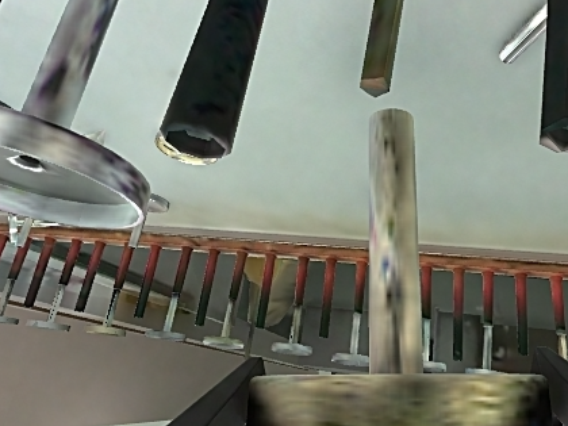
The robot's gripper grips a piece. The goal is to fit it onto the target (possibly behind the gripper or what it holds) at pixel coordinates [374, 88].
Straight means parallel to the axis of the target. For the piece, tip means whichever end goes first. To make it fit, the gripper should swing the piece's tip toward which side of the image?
Right

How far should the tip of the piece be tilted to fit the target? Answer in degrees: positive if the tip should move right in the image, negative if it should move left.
+6.4°

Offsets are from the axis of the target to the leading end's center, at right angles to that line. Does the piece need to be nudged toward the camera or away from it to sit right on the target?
Toward it

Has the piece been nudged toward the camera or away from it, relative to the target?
Away from it

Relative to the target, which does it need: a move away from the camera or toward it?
toward

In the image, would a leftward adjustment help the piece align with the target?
Yes
